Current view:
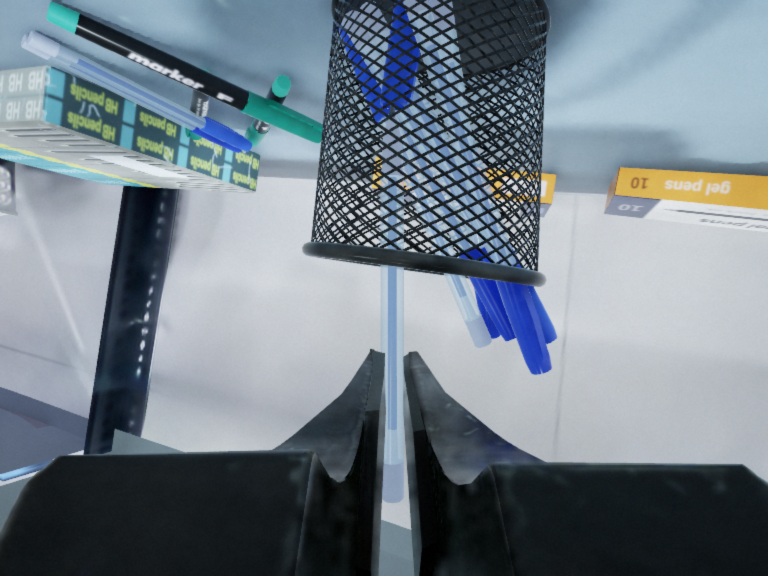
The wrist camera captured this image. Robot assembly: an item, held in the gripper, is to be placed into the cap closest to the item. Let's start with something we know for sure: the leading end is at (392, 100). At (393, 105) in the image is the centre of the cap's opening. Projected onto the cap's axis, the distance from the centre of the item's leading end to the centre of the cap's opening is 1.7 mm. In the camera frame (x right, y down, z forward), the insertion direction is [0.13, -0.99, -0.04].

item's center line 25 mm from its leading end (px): (392, 178)
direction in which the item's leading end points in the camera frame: [0.00, -1.00, 0.02]
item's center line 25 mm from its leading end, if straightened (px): (381, 178)
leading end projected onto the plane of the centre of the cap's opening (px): (392, 95)
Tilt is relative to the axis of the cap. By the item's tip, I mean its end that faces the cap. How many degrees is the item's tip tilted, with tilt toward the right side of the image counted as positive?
-8°
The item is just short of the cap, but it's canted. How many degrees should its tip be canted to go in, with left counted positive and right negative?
-8°
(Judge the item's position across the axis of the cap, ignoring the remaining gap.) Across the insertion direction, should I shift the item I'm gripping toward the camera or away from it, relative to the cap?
I should shift it away from the camera.
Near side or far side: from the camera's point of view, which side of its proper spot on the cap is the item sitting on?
Near side
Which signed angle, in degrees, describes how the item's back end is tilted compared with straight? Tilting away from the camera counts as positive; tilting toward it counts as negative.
-4°
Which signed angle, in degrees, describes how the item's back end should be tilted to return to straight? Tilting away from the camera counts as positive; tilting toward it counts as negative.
+4°
